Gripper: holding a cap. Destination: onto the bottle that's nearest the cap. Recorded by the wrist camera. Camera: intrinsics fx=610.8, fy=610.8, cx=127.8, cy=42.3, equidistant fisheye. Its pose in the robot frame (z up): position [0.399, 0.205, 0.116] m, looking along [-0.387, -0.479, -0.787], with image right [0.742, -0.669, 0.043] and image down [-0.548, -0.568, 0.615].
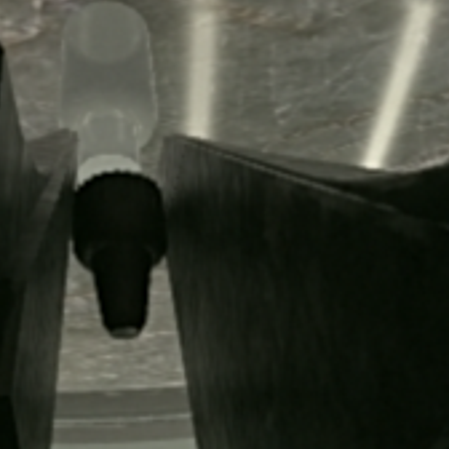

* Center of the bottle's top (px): [109, 175]
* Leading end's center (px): [117, 197]
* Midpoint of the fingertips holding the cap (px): [119, 118]
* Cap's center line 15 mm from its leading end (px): [121, 273]
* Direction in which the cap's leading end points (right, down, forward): [-0.05, -0.62, 0.78]
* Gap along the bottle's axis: 8.7 mm
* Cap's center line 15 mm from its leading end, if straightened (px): [120, 273]
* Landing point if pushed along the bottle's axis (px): [116, 159]

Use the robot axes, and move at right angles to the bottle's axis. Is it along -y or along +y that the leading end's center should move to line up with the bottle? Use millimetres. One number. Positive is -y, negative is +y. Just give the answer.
+2.4

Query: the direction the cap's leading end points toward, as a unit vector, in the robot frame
[0.00, 0.01, -1.00]

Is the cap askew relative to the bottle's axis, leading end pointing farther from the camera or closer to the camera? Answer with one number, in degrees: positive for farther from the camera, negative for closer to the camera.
0

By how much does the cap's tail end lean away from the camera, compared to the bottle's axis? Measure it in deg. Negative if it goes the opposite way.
0

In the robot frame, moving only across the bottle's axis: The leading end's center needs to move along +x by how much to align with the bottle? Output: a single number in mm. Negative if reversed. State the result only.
-3.9

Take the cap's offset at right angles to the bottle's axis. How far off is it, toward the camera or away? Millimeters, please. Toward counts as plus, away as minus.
+4.4 mm

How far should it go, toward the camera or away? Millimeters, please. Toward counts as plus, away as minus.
-4.4 mm

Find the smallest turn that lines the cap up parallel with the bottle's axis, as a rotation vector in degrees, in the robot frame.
[-1, 0, 0]

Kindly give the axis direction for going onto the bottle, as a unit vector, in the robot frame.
[0.00, 0.00, -1.00]
